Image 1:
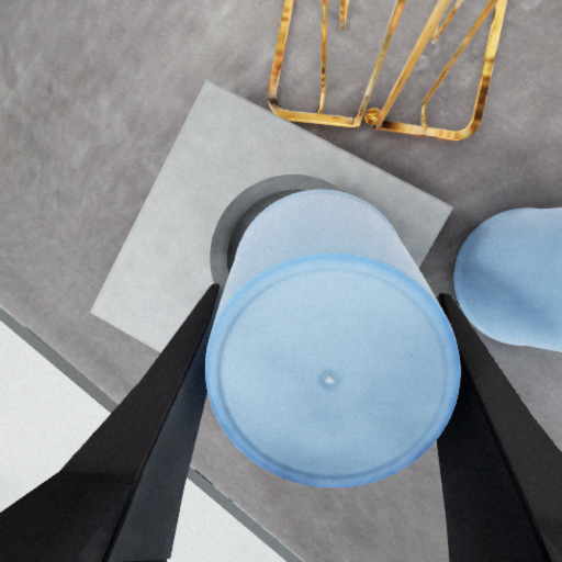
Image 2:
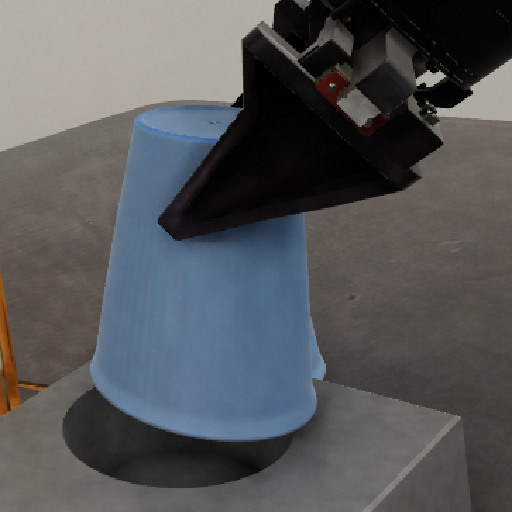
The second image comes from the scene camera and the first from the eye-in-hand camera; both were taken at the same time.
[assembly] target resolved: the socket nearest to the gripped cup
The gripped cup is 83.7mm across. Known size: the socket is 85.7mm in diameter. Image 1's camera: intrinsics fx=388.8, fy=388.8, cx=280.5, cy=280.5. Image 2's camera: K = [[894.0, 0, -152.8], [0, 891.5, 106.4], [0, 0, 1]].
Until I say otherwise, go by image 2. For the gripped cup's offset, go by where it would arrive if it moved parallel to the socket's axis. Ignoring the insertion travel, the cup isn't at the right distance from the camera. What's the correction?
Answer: Bring it closer to the camera.
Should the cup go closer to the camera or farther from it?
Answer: Closer
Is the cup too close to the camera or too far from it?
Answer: Too far
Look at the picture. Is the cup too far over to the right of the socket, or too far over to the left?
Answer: right
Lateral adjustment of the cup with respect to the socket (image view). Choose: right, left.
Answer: Left
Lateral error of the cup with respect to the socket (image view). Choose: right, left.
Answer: Right
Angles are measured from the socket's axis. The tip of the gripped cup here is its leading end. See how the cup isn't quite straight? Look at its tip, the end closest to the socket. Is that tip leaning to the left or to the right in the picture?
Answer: Left
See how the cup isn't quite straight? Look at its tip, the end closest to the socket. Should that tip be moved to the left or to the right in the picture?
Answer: Right
